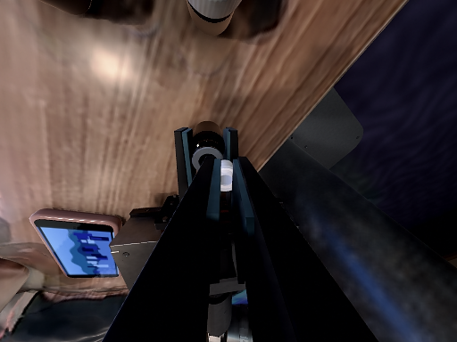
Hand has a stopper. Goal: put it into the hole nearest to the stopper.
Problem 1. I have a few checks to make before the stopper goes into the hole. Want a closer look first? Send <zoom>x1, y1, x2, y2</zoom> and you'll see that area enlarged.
<zoom>180, 130, 280, 230</zoom>
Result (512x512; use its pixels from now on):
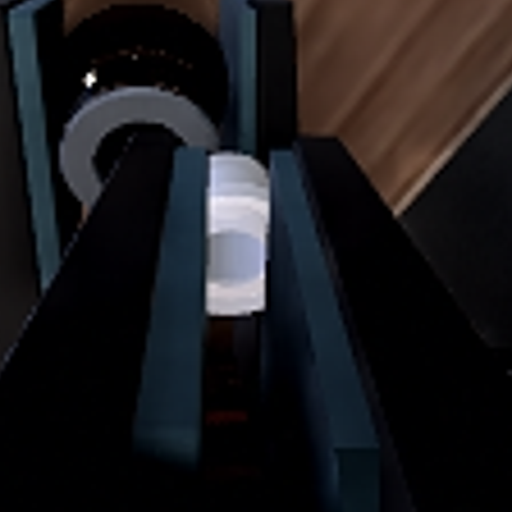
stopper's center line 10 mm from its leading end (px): [230, 244]
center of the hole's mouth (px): [142, 164]
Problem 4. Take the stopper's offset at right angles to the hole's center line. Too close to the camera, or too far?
Too far.
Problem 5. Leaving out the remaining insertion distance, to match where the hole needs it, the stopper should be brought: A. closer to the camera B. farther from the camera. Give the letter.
A
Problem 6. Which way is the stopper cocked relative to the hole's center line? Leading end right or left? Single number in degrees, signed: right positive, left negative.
5
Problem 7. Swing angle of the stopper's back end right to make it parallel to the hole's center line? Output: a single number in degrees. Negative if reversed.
5
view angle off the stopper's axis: 38°
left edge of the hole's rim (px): [96, 169]
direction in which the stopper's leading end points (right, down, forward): [-0.04, -0.64, 0.77]
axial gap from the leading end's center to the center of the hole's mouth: 3.1 mm
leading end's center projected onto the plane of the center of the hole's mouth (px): [226, 173]
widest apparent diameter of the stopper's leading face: 86 px
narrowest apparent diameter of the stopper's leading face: 68 px
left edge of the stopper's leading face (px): [185, 189]
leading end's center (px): [228, 187]
